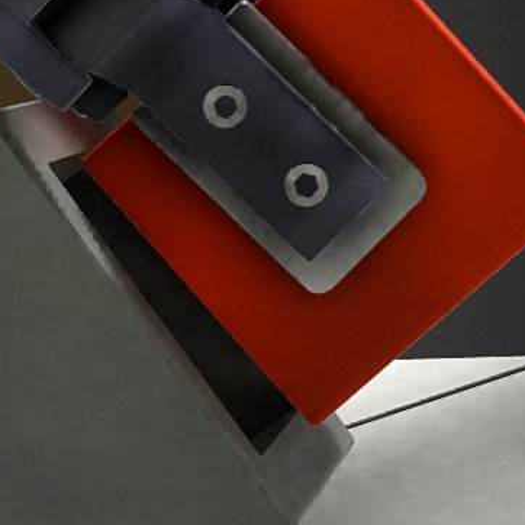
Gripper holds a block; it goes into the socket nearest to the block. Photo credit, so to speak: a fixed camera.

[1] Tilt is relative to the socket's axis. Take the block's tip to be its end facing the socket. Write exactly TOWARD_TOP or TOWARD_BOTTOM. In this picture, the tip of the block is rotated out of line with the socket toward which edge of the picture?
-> TOWARD_BOTTOM
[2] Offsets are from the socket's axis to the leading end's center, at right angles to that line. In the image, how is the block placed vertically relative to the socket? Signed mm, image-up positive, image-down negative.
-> -2 mm
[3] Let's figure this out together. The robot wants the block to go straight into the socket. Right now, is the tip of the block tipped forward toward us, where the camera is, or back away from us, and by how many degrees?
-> Forward toward us, 4 degrees.
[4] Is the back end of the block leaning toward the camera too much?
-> No
